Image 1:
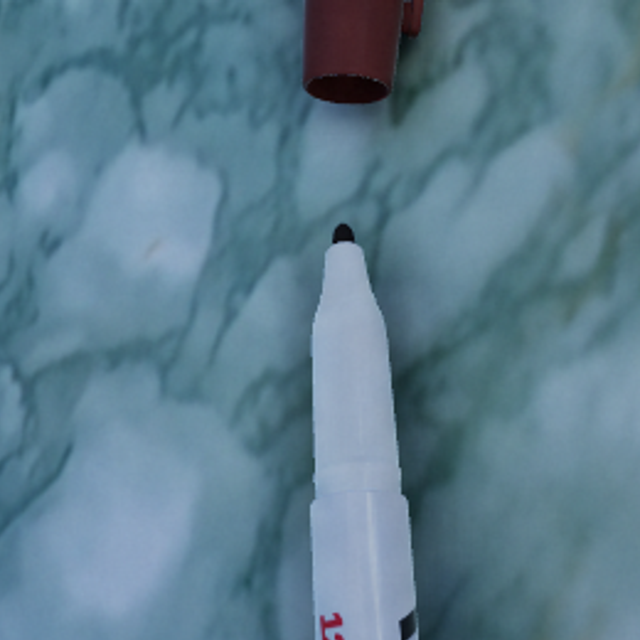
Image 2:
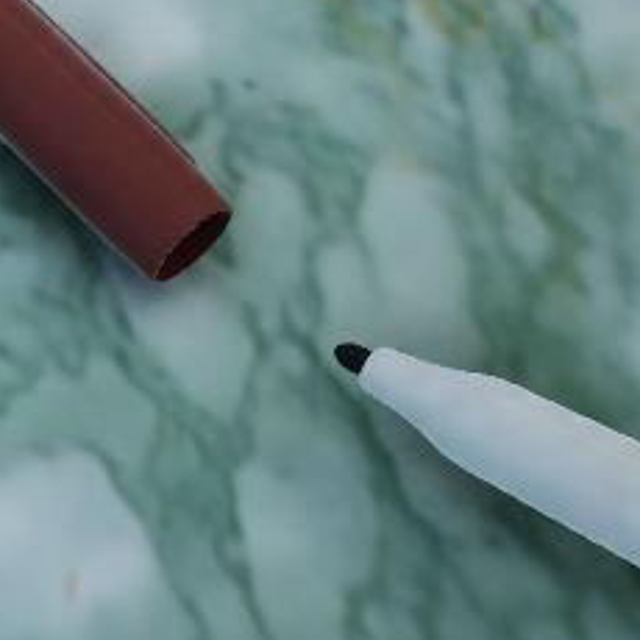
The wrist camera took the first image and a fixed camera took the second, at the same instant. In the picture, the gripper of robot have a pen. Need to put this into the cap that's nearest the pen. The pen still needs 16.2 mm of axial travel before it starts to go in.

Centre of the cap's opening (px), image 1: [347, 89]
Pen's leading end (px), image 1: [342, 223]
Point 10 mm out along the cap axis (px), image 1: [340, 175]
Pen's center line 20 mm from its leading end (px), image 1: [352, 388]
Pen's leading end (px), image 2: [335, 348]
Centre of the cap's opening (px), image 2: [193, 246]
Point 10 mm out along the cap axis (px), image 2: [267, 319]
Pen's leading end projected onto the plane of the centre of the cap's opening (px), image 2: [208, 225]
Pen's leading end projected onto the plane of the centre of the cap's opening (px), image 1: [353, 81]
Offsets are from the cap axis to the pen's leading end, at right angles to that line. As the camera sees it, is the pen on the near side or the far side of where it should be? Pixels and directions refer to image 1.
the near side
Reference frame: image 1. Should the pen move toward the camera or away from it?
away
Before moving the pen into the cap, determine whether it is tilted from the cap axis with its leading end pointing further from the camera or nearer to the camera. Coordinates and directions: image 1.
Further
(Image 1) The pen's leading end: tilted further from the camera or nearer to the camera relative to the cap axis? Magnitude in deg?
Further, 18°
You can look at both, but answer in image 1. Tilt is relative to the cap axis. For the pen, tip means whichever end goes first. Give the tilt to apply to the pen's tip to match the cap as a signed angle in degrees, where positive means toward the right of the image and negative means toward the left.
+7°
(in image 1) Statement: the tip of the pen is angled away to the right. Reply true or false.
false
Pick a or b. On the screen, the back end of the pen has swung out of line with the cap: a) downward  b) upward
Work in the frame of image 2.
b
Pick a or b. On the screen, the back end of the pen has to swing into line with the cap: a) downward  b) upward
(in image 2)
a
